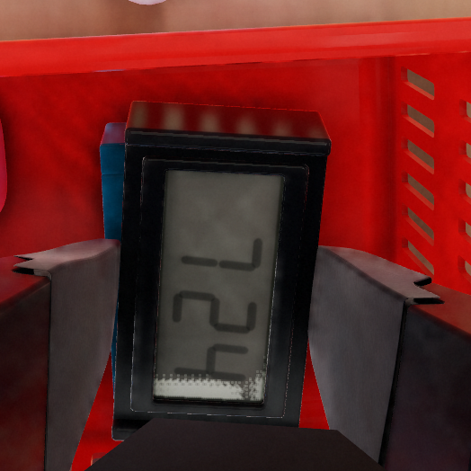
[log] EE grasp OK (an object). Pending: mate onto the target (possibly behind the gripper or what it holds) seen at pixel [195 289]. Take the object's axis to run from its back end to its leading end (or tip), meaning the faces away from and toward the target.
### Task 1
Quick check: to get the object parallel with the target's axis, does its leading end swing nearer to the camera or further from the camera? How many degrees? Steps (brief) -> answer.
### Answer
If it were straight, the object would be seen about 25° from end-on
It's seen about 29° from end-on
Its back end leans 29 - 25 = 4° further from the camera, so its leading end points nearer to the camera
Answer: 4 degrees further

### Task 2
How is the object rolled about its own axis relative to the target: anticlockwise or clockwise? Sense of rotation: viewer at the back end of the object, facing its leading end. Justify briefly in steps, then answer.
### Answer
Across its leading end, its midline runs from (124, 250) to (304, 259)
Matched to the target, that would run from (124, 257) to (305, 251)
So it's rolled about 5° clockwise
Answer: Clockwise

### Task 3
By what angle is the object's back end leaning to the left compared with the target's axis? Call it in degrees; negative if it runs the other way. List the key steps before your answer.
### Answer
Leading end at (214, 254)
10 mm back along its center line: (216, 283)
If it were straight, that would be at (217, 280)
The difference has a component of 1.0 px to the left
At about 5.8 px/mm, that's 1.0 / 5.8 = 0.2 mm
Its back end leans asin(0.2 / 10) = 1° that way, so its leading end points to the right
Answer: 1

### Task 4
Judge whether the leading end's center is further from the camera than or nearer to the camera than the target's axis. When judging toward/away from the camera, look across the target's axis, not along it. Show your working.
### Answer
Leading end at (214, 254), target at (195, 289)
Gap along the axis ≈ 3.3 mm
Pushed straight on, it lands at (214, 247)
Its miss has a component of 41.6 px nearer to the camera
Scale that way ≈ 4.94 px/mm
Offset = 41.6 / 4.94 = 8.4 mm
Answer: Nearer

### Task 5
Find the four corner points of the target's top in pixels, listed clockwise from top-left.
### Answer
(97, 144), (281, 137), (285, 425), (113, 433)

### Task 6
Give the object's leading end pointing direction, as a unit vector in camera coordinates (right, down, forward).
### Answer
[-0.02, -0.25, 0.97]

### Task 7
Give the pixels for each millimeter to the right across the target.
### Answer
5.3

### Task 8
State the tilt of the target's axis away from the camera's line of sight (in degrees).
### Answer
27

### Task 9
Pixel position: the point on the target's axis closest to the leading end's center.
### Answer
(195, 298)

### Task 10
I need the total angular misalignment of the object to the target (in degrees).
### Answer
3
